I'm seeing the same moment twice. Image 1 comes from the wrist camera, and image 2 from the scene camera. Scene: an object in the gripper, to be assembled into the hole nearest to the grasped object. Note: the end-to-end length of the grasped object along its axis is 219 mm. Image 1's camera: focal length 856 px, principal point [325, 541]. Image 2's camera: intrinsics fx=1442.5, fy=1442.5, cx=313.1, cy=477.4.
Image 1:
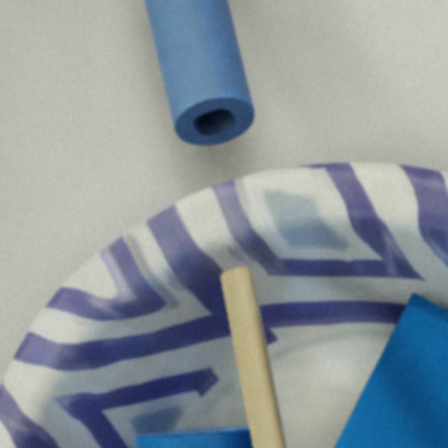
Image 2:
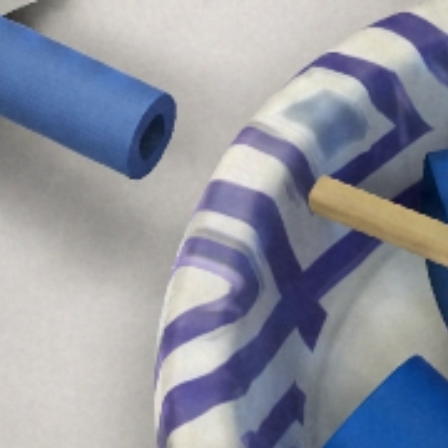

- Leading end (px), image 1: [236, 274]
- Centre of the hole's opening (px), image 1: [214, 122]
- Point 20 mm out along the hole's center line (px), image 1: [239, 227]
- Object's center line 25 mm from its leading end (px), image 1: [263, 412]
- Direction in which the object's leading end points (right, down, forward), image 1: [-0.19, -0.97, 0.17]
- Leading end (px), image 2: [316, 193]
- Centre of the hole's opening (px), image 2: [152, 137]
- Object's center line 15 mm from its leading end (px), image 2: [402, 227]
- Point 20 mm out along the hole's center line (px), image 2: [258, 187]
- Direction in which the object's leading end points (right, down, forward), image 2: [-0.86, -0.41, 0.31]
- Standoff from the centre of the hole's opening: 31.1 mm
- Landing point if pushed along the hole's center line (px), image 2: [144, 112]
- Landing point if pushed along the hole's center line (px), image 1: [196, 103]

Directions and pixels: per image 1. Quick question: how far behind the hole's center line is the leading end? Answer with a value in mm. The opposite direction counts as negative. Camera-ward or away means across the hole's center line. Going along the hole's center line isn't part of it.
-7.1

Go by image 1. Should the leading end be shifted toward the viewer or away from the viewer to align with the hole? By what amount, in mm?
Away, 7.1 mm

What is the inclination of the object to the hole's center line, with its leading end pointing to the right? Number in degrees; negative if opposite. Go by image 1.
2

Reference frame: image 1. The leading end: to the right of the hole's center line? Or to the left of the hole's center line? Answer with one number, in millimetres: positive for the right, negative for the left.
-2.5

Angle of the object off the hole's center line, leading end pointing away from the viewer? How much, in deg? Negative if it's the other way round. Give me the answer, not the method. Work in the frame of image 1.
6

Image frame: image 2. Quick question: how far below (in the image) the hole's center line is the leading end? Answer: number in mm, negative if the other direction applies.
-3.1

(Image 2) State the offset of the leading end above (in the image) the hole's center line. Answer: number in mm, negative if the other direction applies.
3.1
